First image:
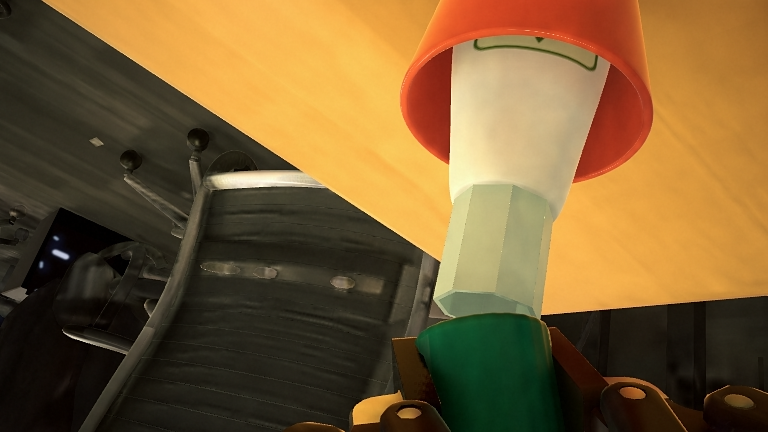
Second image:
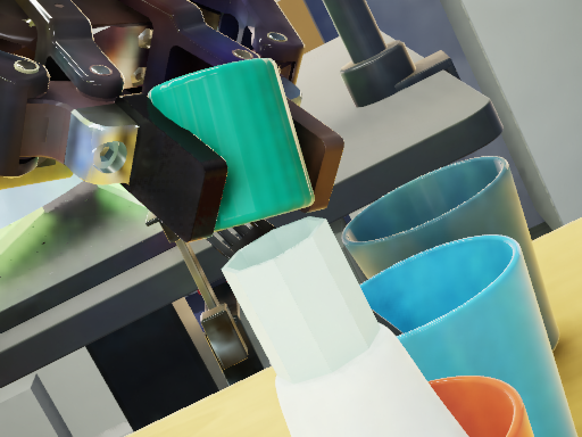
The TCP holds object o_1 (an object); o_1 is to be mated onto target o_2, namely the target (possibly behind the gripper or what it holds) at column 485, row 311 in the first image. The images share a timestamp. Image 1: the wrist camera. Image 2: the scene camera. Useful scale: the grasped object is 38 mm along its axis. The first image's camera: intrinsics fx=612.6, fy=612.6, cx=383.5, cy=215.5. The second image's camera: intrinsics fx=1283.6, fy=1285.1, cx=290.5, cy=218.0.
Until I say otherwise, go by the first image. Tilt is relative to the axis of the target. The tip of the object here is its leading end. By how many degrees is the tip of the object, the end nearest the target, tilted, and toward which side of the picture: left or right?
17° to the left
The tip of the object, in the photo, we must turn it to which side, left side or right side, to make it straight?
right
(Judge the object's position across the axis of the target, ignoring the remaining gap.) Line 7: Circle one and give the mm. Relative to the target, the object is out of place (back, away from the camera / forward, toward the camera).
Forward, toward the camera, 3.4 mm
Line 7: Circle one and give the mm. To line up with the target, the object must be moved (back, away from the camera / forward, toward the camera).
Back, away from the camera, 3.4 mm
